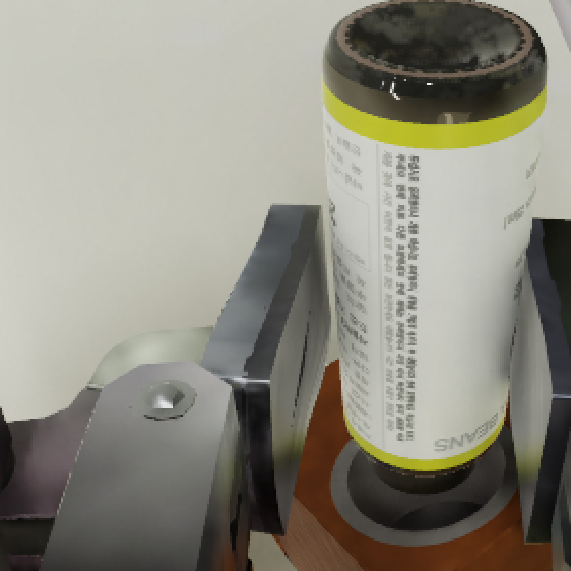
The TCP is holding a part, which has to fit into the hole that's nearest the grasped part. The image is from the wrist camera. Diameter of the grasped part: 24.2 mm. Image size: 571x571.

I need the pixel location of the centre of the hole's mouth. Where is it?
(425,469)
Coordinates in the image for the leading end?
(422,447)
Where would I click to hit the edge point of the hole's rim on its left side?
(347,486)
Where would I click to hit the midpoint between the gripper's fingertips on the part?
(426,280)
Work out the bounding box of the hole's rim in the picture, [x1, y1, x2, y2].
[347, 414, 505, 531]
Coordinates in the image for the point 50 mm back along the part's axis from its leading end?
(431,190)
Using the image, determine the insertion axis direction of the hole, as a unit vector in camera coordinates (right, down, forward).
[0.19, 0.88, 0.44]
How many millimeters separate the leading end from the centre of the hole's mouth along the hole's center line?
5.4 mm
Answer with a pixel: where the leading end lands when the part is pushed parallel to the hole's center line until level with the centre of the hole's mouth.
(428,469)
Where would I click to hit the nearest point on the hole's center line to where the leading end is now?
(420,446)
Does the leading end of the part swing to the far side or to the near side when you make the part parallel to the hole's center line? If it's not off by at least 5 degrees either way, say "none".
near side
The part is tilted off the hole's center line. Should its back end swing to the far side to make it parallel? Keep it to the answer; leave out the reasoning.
yes
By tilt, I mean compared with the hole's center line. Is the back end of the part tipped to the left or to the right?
right
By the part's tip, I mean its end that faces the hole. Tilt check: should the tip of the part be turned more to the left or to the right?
right
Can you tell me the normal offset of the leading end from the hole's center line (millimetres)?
0.5 mm
